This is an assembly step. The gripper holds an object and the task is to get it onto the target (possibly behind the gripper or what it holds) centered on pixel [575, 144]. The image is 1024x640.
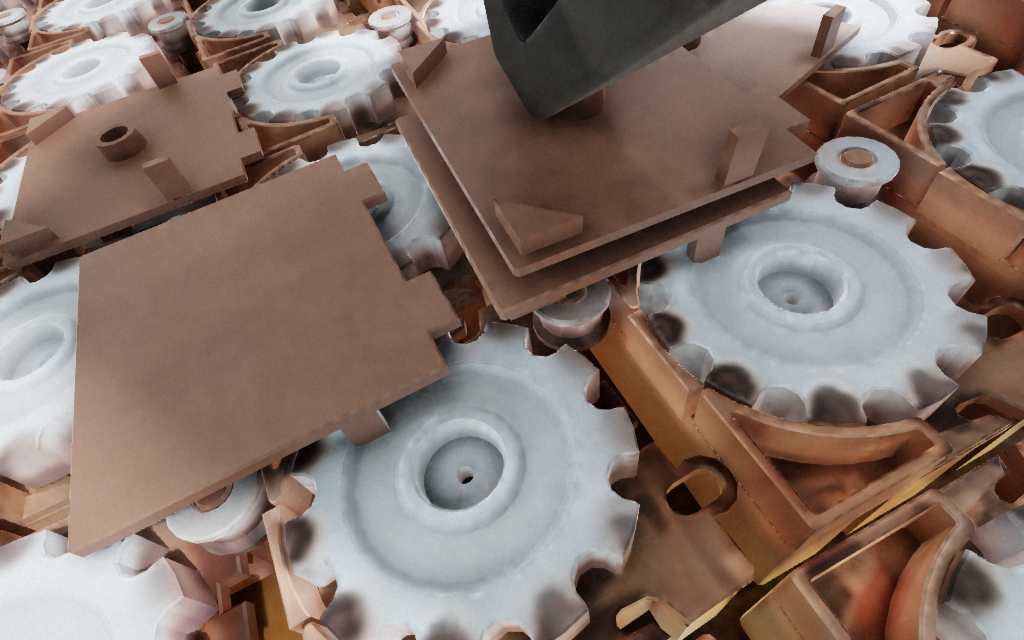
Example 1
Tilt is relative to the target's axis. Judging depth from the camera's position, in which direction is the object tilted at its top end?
Toward the camera's position
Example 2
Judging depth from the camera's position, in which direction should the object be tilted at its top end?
Away from the camera's position
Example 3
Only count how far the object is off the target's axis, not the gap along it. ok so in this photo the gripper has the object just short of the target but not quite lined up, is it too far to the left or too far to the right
too far to the right
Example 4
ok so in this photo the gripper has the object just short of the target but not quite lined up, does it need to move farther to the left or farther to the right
farther to the left
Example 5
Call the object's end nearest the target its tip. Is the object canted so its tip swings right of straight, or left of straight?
Left
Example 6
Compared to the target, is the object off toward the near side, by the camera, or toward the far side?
Toward the far side, 1.7 mm.
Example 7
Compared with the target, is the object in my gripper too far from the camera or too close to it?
It's too far from the camera.
